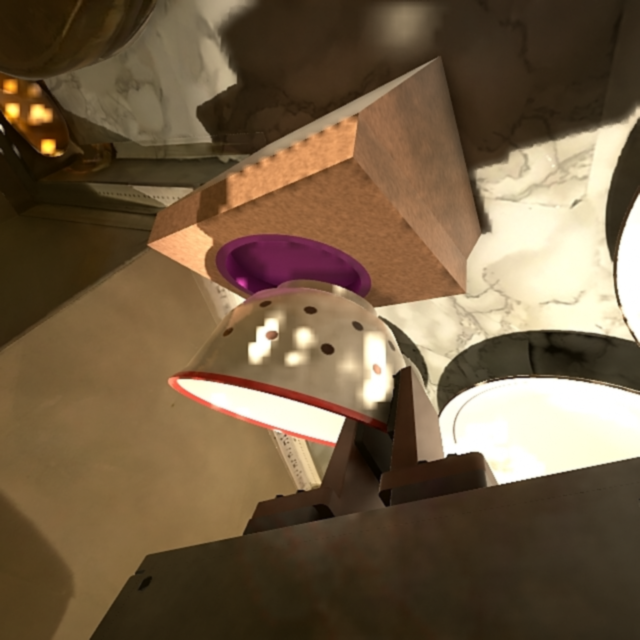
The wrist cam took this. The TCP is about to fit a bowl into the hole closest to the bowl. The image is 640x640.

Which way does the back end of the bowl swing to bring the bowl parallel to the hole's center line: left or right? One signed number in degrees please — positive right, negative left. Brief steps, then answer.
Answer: Leading end at (325, 307)
50 mm back along its center line: (298, 401)
If it were straight, that would be at (311, 404)
The difference has a component of 13.9 px left
At about 2.14 px/mm, that's 13.9 / 2.14 = 6.5 mm
Its back end leans asin(6.5 / 50) = 7° that way, so its leading end points right
Answer: 7
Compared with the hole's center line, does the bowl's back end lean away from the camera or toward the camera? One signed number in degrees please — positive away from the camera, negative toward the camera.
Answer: -1
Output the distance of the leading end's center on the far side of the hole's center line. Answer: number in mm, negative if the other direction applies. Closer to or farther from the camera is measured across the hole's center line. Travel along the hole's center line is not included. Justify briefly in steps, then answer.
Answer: Leading end at (325, 307), hole at (293, 278)
Gap along the axis ≈ 20.2 mm
Pushed straight in, it lands at (330, 272)
Its miss has a component of 11.8 px toward the camera
Scale that way ≈ 0.84 px/mm
Offset = 11.8 / 0.84 = 14.0 mm
Answer: -14.0
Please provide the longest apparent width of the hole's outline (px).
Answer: 137 px
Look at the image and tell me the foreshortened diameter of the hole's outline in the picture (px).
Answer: 61 px
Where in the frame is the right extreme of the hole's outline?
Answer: (360, 289)
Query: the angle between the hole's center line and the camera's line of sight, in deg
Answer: 64°
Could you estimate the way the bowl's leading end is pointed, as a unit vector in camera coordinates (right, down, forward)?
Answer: [0.26, -0.89, 0.37]
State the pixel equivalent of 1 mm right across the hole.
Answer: 1.8
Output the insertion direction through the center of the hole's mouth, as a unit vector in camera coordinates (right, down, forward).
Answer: [0.14, -0.92, 0.36]
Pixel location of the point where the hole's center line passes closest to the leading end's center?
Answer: (287, 311)
